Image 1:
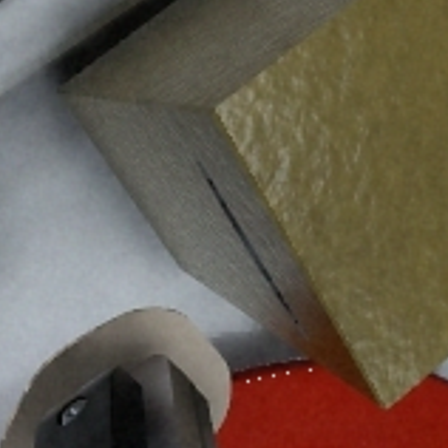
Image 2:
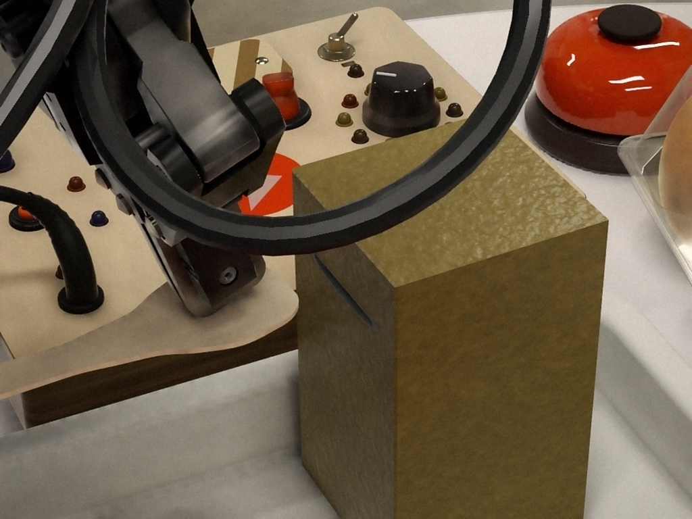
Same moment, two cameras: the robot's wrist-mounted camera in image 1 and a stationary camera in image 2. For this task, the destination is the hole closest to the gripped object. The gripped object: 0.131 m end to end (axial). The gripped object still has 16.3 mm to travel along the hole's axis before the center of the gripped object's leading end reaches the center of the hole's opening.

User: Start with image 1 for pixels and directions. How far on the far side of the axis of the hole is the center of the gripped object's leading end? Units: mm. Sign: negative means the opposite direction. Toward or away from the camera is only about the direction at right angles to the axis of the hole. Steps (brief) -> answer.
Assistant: Image 1: leading end at (206, 339), hole at (254, 256)
Image 2: leading end at (287, 285), hole at (343, 292)
Let g be the gap along the axis, d the offset away from image 1's camera, and s the offset downward in image 1
s ≈ 5.8 mm
In image 1 it looks 14.2 mm out along the axis: 0.98 g + 0.22 d - 0.01 s = 14.2
In image 2 it looks -5.7 mm across the axis (down is positive): 0.97 d + 0.23 s = -5.7
Solving: g = 16.2 mm, d = -7.3 mm
=> -7.3

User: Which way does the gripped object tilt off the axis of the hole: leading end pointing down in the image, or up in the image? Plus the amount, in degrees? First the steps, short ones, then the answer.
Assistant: Leading end at (206, 339)
10 mm back along its center line: (161, 381)
If it were straight, that would be at (158, 378)
The difference has a component of 4.6 px down in the image
At about 6.23 px/mm, that's 4.6 / 6.23 = 0.7 mm
Its tail end leans asin(0.7 / 10) = 4° that way, so its leading end points up in the image
=> up, 4°

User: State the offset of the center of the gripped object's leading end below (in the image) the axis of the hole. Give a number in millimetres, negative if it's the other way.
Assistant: 5.8
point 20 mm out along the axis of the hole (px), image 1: (164, 328)
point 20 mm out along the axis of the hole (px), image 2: (271, 314)
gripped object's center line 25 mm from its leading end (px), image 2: (196, 314)
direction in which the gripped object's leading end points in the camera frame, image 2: [0.86, -0.27, 0.42]
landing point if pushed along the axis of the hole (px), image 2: (346, 267)
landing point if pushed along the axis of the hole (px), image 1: (283, 277)

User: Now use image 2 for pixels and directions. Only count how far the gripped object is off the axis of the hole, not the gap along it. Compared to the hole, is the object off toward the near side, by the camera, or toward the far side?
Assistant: Toward the near side, 7.3 mm.

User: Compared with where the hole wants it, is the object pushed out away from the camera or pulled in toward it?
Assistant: Pulled in

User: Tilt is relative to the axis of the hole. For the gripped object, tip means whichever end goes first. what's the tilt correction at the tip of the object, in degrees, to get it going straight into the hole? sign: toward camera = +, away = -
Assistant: +4°

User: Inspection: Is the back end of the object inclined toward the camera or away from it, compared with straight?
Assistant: The back end is inclined 4° toward the camera.
